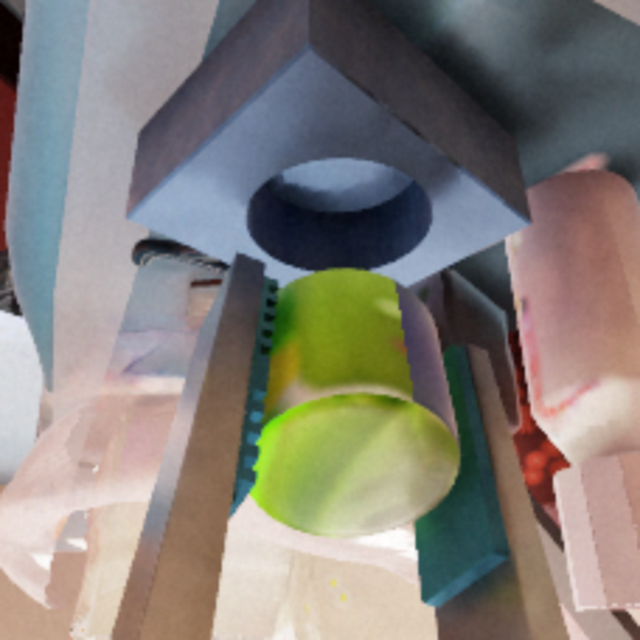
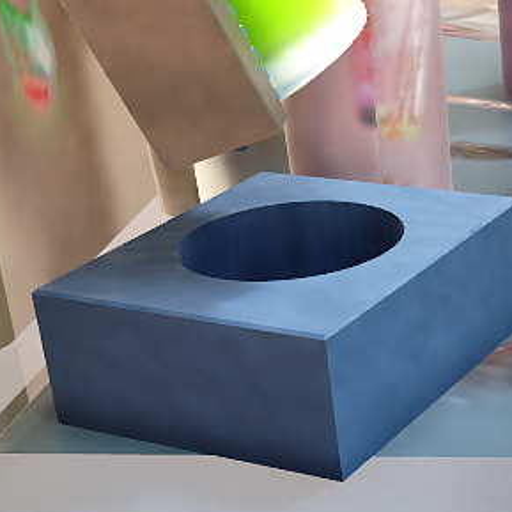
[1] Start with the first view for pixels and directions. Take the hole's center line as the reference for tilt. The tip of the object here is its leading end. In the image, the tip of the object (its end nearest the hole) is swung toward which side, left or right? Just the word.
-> left

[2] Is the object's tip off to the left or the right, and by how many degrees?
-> The left, 2°

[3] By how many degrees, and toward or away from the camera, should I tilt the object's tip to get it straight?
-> 27 degrees, toward the camera.

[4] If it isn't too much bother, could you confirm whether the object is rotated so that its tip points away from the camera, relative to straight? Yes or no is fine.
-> Yes

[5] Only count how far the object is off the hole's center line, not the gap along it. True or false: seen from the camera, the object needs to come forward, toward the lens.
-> True
